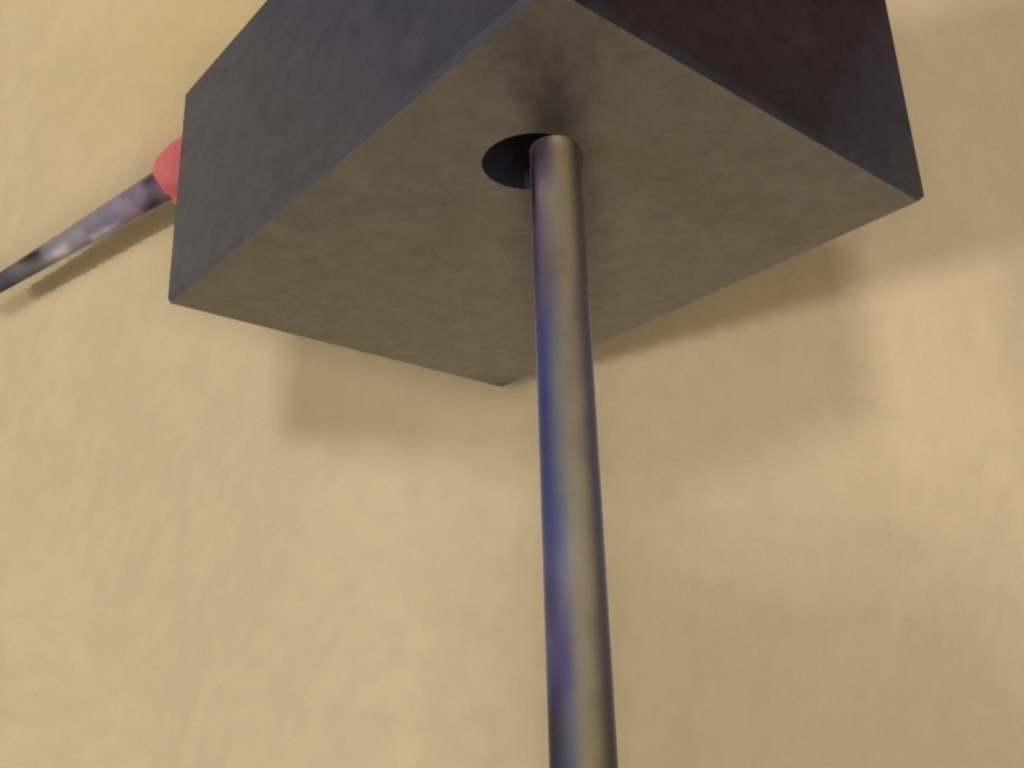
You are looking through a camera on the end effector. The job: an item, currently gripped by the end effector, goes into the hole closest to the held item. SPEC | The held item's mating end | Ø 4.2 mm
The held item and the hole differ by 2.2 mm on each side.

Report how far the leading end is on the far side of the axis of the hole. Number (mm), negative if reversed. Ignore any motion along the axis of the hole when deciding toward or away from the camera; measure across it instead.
-4.4
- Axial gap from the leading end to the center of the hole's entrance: 1.7 mm
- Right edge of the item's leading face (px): (580, 147)
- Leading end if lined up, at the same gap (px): (533, 179)
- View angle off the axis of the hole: 58°
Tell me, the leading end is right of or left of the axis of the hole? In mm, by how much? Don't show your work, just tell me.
Right, 1.8 mm
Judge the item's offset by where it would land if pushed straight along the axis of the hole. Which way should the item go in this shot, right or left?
It should go left.
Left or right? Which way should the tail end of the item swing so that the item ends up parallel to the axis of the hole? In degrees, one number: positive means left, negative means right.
-1
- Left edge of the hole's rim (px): (481, 165)
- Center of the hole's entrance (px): (532, 162)
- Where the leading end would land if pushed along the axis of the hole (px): (553, 131)
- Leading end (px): (554, 149)
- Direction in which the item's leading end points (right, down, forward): [-0.03, -0.94, 0.34]
